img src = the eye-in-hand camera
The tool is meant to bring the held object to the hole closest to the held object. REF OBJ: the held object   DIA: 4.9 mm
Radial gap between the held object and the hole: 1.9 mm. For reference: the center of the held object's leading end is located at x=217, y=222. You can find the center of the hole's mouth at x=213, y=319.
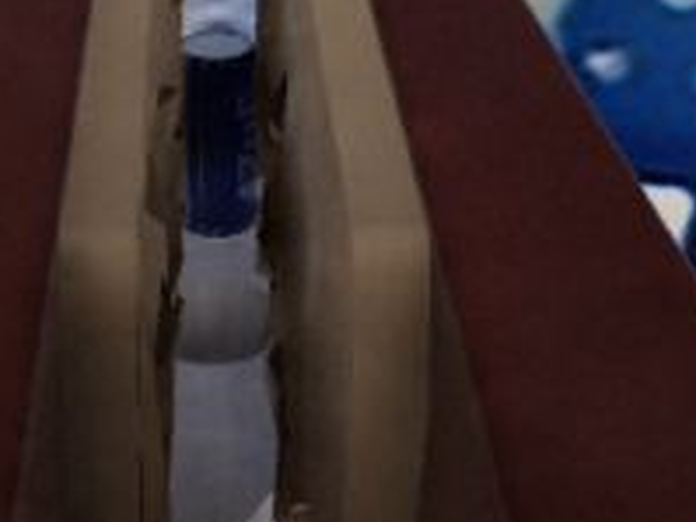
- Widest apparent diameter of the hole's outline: 140 px
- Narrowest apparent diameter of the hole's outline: 86 px
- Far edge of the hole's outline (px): x=213, y=277
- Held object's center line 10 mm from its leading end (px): x=216, y=60
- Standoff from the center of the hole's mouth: 10 mm
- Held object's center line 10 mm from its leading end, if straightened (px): x=218, y=63
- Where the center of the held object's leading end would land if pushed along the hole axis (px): x=215, y=363
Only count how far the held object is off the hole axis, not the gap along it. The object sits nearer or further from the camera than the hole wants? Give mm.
Nearer, 4 mm.
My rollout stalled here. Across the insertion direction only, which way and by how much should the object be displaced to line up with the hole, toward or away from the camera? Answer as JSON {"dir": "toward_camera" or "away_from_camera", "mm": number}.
{"dir": "away_from_camera", "mm": 4}
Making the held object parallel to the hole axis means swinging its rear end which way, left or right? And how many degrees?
Right, 0.9 deg
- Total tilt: 2.1 deg
